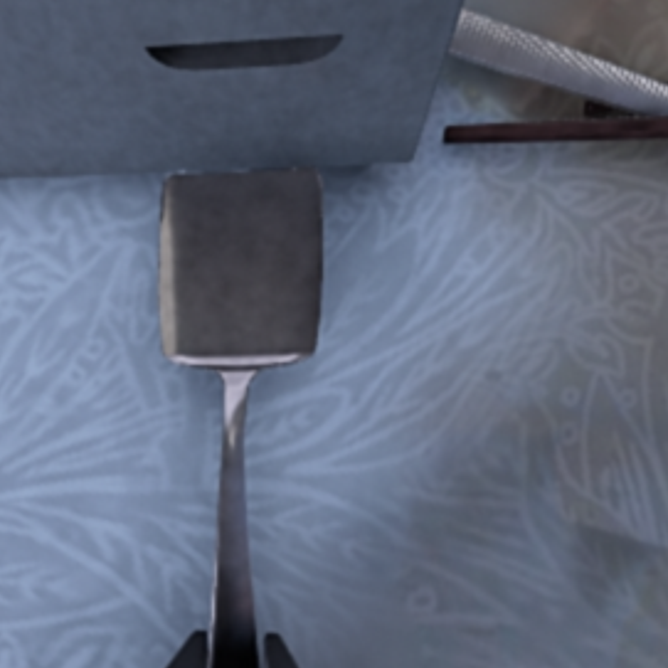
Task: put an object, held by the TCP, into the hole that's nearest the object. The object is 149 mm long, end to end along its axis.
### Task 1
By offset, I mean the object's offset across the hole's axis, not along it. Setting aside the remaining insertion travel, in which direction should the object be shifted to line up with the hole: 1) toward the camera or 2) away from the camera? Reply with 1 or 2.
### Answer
1
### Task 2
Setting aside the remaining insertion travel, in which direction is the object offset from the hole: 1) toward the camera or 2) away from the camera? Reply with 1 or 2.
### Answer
2
